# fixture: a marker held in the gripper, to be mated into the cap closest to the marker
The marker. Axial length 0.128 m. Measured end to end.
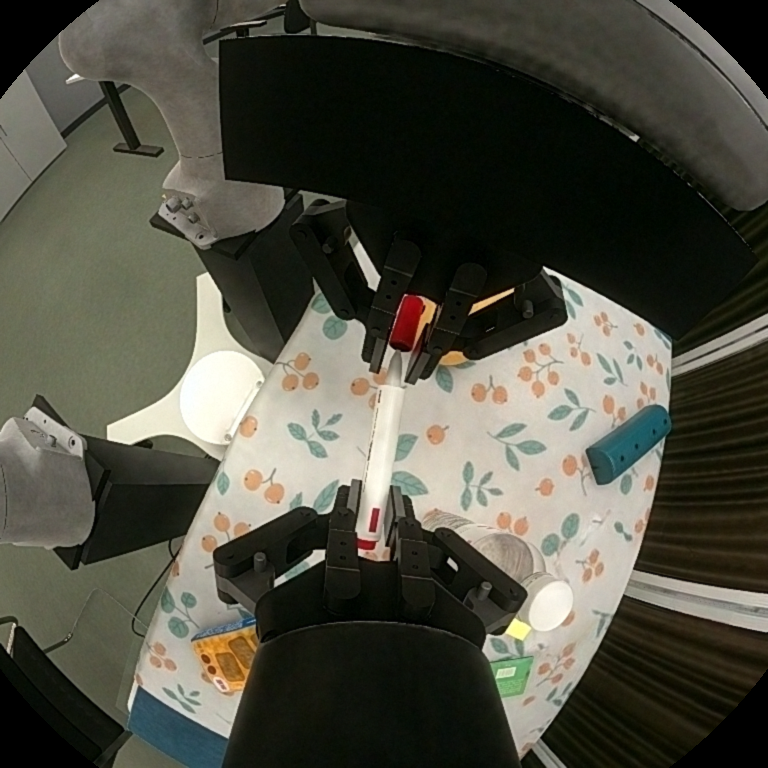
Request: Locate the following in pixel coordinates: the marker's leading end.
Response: [398, 350]
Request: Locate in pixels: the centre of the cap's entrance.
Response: [400, 347]
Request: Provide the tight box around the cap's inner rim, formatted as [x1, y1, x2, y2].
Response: [390, 342, 410, 352]
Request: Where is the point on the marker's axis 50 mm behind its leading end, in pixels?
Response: [385, 425]
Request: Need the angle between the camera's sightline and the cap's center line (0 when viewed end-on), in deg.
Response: 67 degrees
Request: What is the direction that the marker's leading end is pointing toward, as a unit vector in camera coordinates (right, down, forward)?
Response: [0.16, -0.96, 0.22]
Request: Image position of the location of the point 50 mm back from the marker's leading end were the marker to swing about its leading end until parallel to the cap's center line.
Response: [377, 423]
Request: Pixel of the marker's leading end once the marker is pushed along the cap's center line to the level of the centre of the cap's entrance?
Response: [399, 346]
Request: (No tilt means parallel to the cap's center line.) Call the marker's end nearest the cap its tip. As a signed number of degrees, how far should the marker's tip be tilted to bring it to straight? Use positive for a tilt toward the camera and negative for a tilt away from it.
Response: -4°
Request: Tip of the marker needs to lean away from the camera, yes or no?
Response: Yes
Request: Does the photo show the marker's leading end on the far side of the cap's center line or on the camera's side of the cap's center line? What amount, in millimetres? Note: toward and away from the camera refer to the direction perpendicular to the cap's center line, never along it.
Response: Camera's side, 1 mm
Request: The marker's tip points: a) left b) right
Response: a
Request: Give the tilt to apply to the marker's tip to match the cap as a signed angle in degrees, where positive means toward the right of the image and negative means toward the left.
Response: +6°
